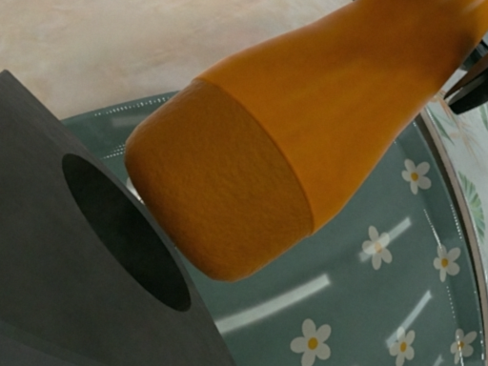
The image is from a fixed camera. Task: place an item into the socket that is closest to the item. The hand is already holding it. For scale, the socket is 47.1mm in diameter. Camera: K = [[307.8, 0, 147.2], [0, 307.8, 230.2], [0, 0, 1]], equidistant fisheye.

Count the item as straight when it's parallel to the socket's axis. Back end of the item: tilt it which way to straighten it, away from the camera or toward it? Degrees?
Toward the camera, 1.6°
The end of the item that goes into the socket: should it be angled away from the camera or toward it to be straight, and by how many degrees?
Away from the camera, 1.6°
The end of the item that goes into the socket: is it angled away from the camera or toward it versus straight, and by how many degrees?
Toward the camera, 1.6°
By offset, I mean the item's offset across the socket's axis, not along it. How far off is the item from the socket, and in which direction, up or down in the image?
3.8 mm down
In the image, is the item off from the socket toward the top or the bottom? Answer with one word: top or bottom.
bottom
